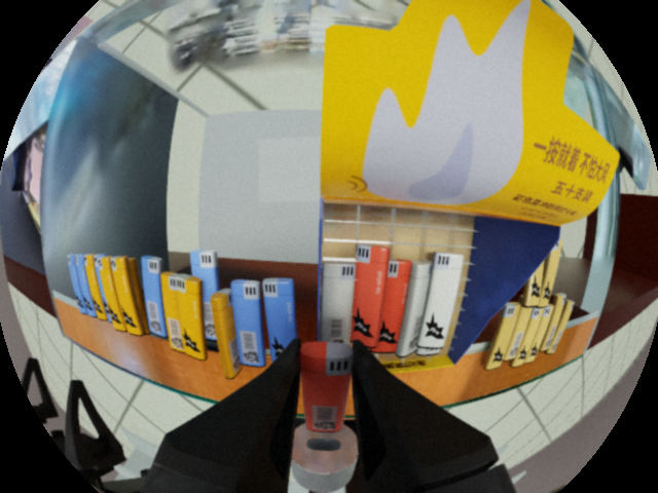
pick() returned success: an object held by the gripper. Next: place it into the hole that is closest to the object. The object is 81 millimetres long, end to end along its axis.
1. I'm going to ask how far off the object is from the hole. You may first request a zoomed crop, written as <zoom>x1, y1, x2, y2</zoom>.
<zoom>230, 300, 420, 490</zoom>
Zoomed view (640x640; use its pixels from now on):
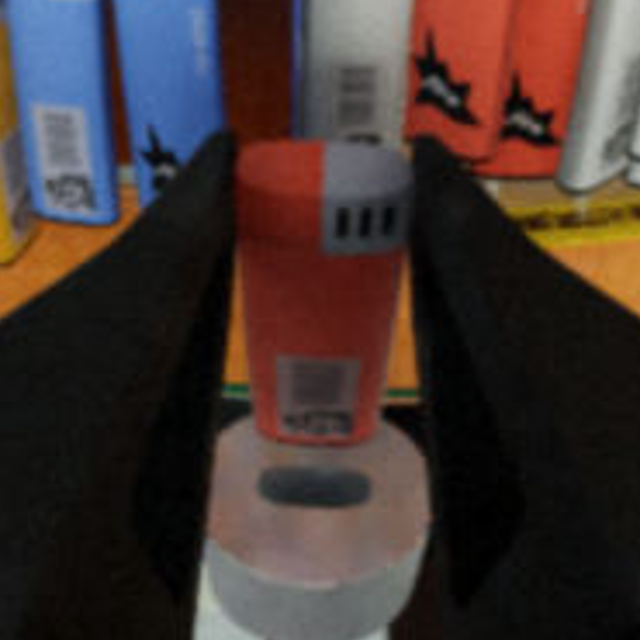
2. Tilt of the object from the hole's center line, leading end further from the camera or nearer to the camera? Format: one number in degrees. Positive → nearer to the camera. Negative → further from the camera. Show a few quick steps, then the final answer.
Leading end at (316, 423)
50 mm back along its center line: (320, 295)
If it were straight, that would be at (322, 254)
The difference has a component of 37.5 px nearer to the camera
At about 4.0 px/mm, that's 37.5 / 4.0 = 9.4 mm
Its rear end leans asin(9.4 / 50) = 11° that way, so its leading end points further from the camera
Final answer: -11
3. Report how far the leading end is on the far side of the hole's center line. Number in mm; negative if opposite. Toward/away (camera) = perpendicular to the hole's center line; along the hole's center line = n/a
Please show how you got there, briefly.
Leading end at (316, 423), hole at (314, 487)
Gap along the axis ≈ 28.8 mm
Pushed straight in, it lands at (313, 490)
Its miss has a component of 3.3 px nearer to the camera
Scale that way ≈ 3.37 px/mm
Offset = 3.3 / 3.37 = 1.0 mm
Final answer: -1.0
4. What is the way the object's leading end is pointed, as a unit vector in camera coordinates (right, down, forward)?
[-0.03, 0.94, 0.35]
